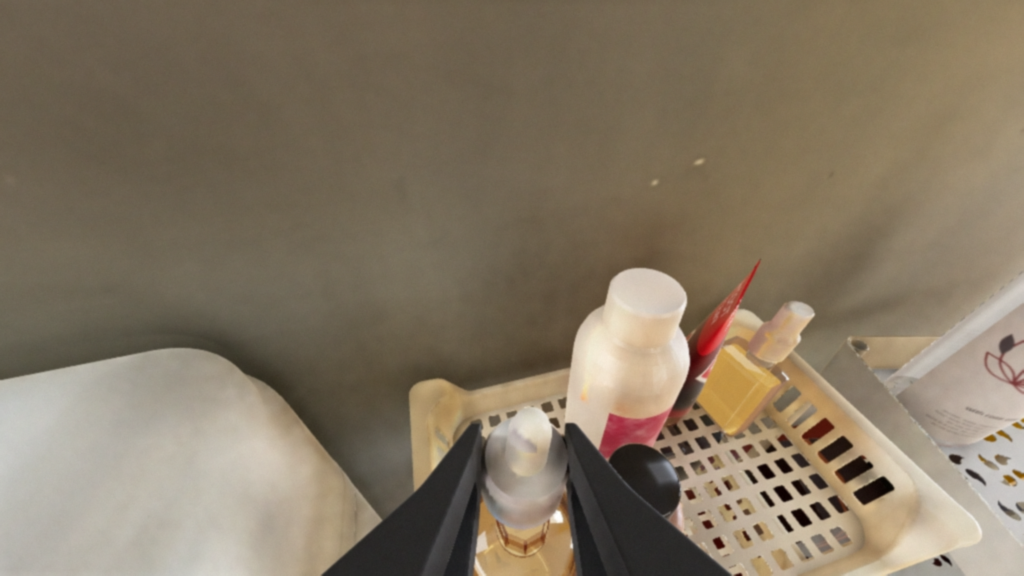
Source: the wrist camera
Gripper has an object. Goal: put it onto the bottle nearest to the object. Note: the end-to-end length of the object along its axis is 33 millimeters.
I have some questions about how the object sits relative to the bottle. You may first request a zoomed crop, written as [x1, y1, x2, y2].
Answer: [410, 366, 620, 576]
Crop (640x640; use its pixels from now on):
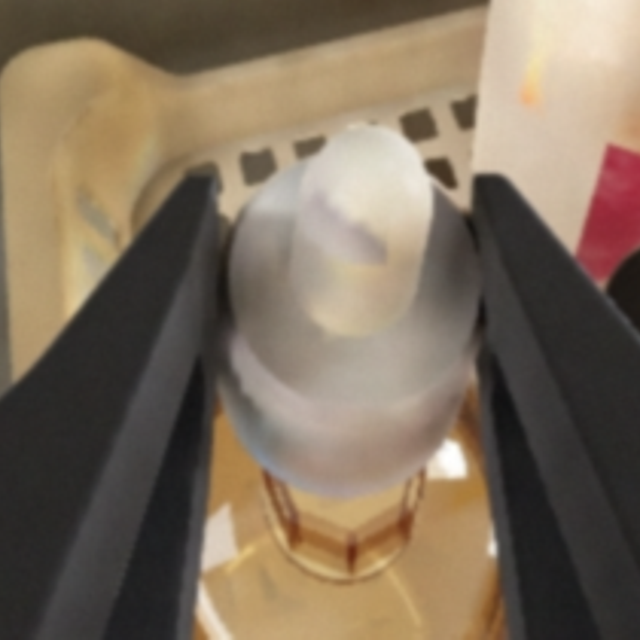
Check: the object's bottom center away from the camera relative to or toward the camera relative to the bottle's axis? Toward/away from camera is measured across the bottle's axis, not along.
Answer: Toward
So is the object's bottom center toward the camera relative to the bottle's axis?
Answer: Yes
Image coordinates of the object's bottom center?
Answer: [341, 350]
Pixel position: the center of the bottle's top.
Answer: [344, 443]
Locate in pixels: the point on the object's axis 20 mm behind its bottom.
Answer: [341, 260]
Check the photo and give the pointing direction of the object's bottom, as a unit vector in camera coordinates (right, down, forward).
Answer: [0.02, 0.74, 0.67]
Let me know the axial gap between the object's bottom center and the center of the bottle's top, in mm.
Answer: 32
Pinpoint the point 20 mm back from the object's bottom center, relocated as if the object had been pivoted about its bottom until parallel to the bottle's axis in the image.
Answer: [340, 257]
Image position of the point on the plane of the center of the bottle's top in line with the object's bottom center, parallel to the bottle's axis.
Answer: [342, 460]
